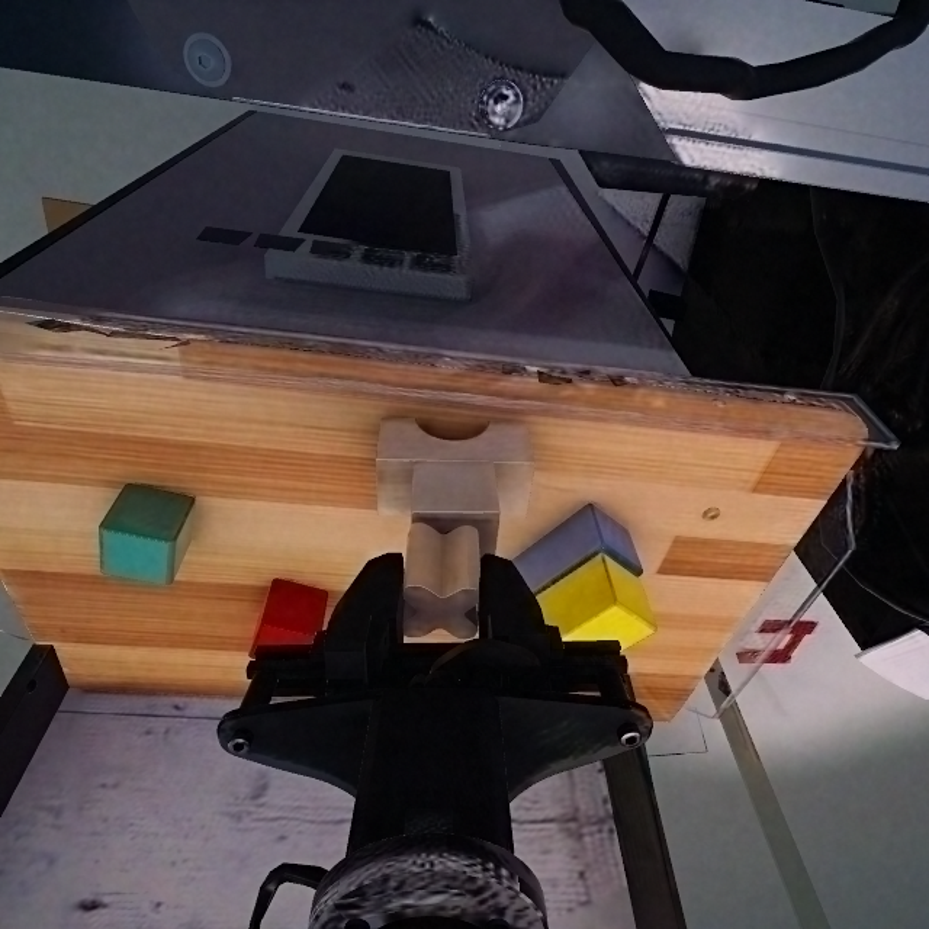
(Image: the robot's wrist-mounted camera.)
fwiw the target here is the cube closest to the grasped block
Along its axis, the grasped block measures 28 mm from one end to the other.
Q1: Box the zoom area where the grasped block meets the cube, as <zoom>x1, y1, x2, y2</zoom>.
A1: <zoom>370, 480, 570, 680</zoom>
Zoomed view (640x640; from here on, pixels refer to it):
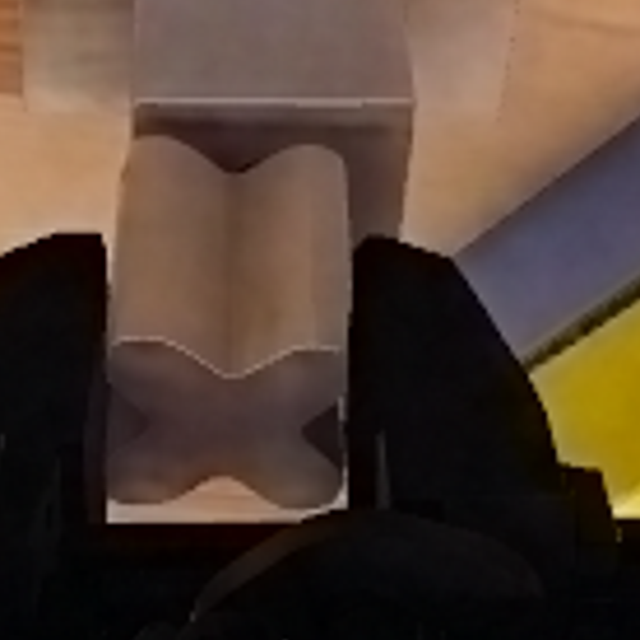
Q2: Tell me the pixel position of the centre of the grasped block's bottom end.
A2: (229, 222)
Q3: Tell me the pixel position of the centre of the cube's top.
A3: (270, 201)
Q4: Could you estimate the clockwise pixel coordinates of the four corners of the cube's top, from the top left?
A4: (129, 100), (420, 103), (397, 293), (131, 292)
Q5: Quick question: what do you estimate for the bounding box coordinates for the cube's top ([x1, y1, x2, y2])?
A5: [129, 100, 420, 293]
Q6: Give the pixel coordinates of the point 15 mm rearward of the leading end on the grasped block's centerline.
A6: (228, 328)
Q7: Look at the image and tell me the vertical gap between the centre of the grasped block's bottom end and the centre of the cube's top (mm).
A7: 3
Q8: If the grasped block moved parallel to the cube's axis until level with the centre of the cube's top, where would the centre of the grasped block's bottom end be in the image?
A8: (229, 200)
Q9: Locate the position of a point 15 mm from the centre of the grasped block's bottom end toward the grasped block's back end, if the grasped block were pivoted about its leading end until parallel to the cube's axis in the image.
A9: (231, 331)
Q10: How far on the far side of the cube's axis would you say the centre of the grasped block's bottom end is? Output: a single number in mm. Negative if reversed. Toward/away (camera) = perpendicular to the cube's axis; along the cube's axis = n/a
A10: 0
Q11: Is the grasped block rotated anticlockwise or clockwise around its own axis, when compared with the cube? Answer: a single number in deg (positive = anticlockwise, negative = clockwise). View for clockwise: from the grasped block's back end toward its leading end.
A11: -1
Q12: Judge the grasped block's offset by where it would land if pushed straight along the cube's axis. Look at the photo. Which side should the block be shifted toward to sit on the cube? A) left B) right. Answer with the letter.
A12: B
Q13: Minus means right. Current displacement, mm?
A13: 4 mm
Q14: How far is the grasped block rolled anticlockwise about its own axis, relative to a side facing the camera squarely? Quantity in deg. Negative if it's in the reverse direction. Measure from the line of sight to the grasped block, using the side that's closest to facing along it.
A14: -2
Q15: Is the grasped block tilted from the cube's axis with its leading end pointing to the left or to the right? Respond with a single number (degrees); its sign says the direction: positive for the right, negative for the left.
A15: 1
